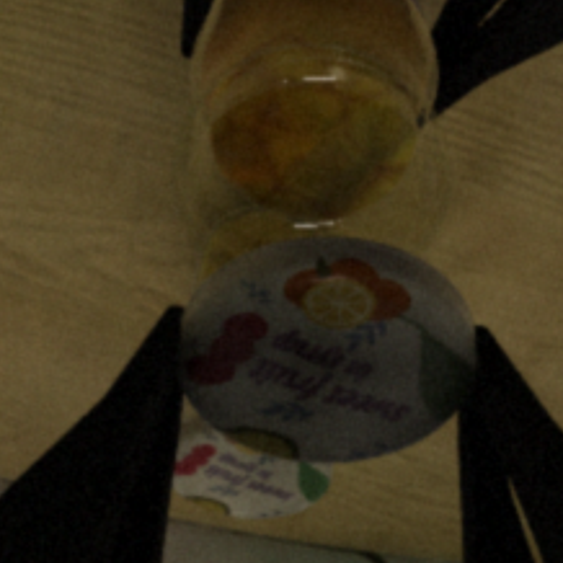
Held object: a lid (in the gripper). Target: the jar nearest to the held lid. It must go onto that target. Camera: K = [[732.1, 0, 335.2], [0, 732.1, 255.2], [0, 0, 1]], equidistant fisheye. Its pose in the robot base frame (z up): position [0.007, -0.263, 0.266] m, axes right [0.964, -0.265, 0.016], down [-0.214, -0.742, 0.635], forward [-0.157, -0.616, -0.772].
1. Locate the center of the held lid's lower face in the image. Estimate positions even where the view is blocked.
(326, 350)

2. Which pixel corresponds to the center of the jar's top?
(311, 200)

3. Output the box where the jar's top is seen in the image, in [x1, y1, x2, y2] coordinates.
[171, 72, 452, 301]

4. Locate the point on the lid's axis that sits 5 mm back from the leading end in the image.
(326, 369)

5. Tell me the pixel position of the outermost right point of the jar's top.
(451, 201)

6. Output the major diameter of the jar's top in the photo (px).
281 px

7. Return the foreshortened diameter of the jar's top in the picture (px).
229 px

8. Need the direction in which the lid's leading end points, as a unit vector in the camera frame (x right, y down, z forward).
[-0.01, -0.64, 0.77]

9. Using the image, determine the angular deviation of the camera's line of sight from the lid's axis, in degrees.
47 deg

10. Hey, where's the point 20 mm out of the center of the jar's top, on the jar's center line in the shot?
(310, 268)

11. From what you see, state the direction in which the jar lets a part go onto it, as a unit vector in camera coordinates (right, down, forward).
[-0.02, -0.64, 0.77]

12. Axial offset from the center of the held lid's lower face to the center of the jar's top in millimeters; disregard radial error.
13.9 mm

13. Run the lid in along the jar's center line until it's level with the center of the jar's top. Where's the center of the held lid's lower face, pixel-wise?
(326, 303)

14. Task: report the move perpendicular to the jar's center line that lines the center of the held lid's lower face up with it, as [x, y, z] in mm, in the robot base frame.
[4.6, 26.7, 0.0]

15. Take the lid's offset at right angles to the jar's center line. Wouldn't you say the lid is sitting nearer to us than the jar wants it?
No

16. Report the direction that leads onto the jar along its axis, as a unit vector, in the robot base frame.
[0.00, 0.00, -1.00]

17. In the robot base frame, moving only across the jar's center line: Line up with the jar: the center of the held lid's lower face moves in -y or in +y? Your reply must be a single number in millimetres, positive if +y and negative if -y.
26.7

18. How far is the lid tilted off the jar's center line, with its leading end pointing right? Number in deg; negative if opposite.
0
